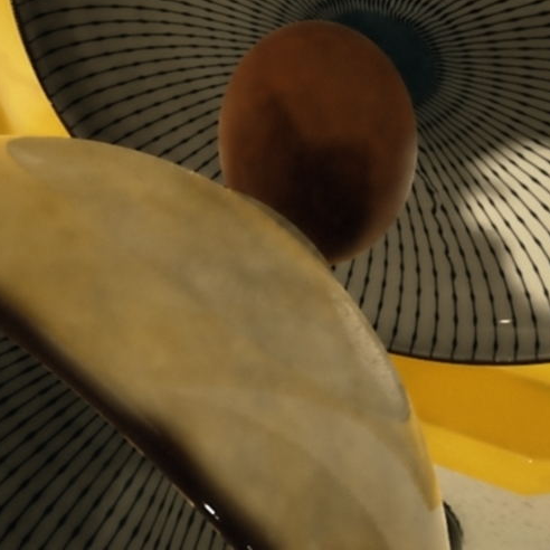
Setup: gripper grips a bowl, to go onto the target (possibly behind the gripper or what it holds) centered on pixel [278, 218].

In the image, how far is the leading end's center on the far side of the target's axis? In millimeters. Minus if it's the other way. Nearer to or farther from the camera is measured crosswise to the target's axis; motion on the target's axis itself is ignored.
3
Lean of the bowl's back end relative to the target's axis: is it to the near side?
yes
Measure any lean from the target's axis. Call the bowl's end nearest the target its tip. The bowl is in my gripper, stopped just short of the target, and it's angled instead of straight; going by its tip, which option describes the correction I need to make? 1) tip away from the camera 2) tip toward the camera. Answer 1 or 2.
2
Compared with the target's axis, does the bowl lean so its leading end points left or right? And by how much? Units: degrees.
right, 5.3°
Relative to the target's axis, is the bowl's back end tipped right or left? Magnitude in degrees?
left, 5.3°
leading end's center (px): (236, 283)
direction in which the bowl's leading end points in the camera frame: [0.47, -0.49, 0.73]
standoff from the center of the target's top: 16 mm
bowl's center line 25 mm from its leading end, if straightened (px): (175, 394)
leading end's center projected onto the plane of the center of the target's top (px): (269, 224)
